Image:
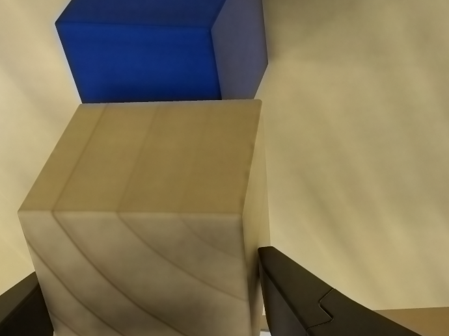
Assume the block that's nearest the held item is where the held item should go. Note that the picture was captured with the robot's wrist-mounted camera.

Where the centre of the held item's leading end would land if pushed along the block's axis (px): [208, 112]
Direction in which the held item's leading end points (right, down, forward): [0.23, -0.60, 0.77]
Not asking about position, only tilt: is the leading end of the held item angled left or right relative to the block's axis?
Left
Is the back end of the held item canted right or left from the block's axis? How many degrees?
3 degrees right
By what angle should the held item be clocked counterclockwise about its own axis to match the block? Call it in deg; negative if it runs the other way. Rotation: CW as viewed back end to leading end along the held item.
0
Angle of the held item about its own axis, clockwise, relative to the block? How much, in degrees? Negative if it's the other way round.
0
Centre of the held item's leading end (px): [178, 177]
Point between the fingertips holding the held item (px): [160, 268]
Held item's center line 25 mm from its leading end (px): [161, 230]
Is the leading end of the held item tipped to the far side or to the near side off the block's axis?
Far side
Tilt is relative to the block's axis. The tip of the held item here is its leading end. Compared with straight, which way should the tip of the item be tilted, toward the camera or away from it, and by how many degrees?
Toward the camera, 15°
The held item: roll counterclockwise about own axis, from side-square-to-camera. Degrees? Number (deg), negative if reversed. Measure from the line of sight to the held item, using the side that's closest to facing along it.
+21
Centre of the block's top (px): [144, 93]
